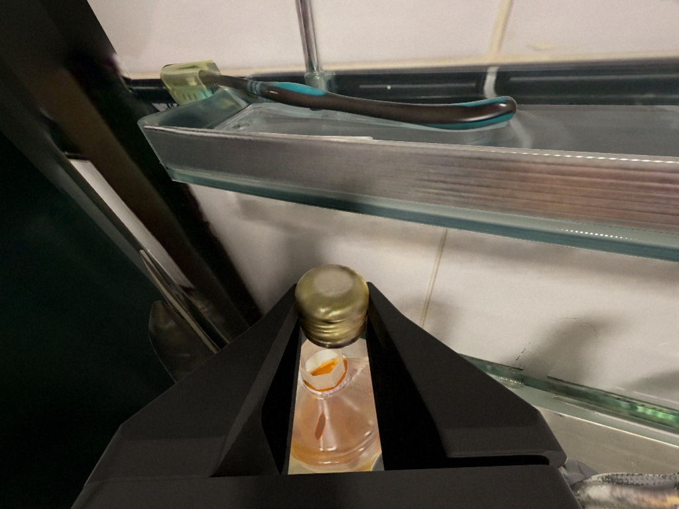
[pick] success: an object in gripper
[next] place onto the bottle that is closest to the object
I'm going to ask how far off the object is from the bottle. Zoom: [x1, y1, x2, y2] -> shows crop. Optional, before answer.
[270, 280, 440, 450]
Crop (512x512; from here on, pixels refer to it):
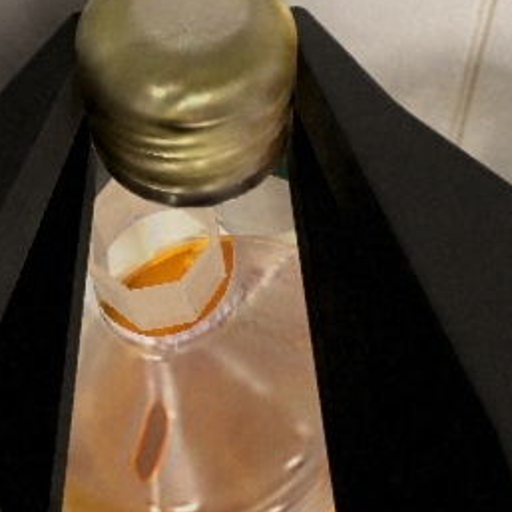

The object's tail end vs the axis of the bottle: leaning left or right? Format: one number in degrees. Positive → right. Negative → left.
6

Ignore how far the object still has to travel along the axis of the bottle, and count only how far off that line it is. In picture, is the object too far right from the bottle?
Yes

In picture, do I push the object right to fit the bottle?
No

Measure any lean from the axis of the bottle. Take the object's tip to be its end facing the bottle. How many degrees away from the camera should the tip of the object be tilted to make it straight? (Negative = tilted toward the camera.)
-2°

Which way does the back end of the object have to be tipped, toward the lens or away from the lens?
Away from the lens

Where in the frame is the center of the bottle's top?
(149,225)

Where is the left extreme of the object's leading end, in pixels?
(90,136)

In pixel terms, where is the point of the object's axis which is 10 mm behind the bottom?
(190,70)

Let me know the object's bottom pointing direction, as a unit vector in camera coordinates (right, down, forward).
[-0.01, 0.69, 0.72]

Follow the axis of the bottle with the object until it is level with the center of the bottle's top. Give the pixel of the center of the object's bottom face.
(211,205)

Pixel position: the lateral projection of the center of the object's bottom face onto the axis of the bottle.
(117,133)
